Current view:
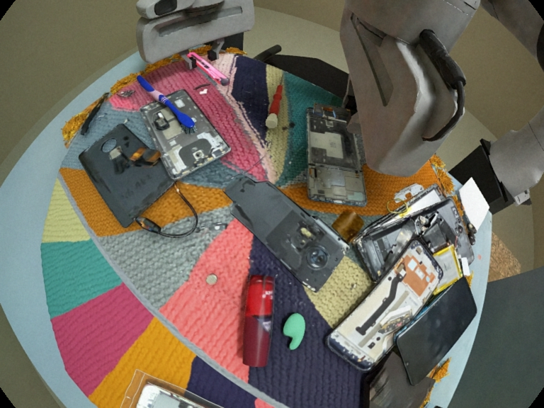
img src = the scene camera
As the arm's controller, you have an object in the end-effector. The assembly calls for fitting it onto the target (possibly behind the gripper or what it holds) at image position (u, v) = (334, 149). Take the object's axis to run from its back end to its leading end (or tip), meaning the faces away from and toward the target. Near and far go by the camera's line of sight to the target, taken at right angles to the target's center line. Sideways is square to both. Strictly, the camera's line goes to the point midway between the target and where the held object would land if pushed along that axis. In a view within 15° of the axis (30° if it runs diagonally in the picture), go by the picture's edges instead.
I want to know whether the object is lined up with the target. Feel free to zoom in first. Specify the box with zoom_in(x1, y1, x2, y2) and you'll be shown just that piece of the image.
zoom_in(230, 80, 410, 260)
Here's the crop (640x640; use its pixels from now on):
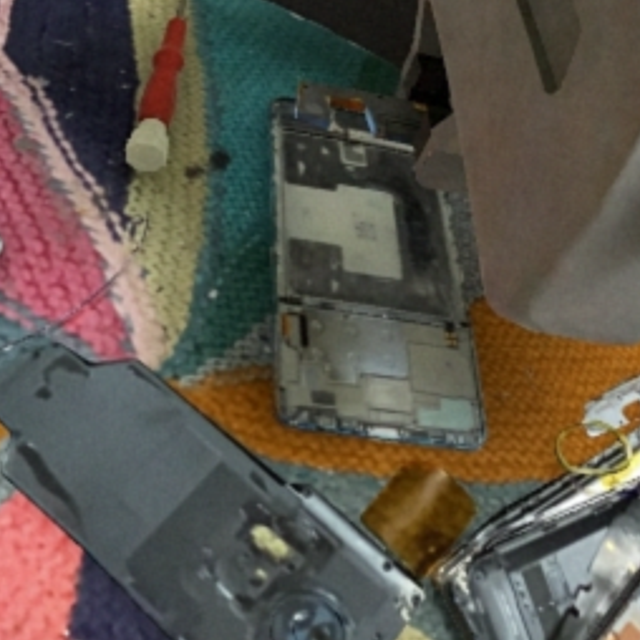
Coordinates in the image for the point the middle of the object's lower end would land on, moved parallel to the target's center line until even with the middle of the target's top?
(339, 244)
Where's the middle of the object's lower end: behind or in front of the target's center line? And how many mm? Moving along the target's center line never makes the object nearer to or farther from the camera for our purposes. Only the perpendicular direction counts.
6.3 mm in front
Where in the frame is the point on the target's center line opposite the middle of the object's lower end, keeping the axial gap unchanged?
(437, 129)
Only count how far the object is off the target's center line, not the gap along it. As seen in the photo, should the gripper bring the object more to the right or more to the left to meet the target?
It should bring it more to the right.
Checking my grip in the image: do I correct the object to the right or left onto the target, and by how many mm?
Right, 11.2 mm
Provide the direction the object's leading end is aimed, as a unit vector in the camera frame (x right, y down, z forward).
[-0.09, 0.35, 0.93]
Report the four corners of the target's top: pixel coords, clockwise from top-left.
(269, 92), (437, 127), (489, 451), (272, 424)
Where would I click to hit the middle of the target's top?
(372, 248)
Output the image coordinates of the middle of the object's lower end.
(399, 123)
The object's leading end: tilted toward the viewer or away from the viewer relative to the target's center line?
away
